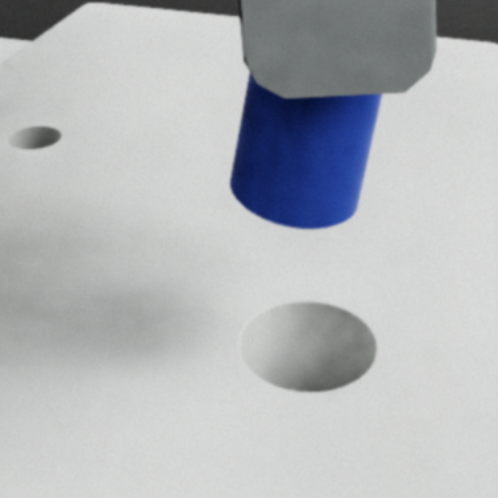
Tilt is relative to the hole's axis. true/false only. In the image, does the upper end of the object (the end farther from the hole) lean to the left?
false
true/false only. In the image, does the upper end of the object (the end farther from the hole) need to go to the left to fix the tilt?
true
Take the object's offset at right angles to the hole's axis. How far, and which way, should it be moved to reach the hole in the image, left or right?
2.5 mm right
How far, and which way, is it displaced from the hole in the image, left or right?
2.5 mm left
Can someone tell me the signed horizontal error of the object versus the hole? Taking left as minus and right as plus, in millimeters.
-2.5 mm
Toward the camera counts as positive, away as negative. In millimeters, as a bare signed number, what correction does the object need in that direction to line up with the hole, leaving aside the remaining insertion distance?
2.5
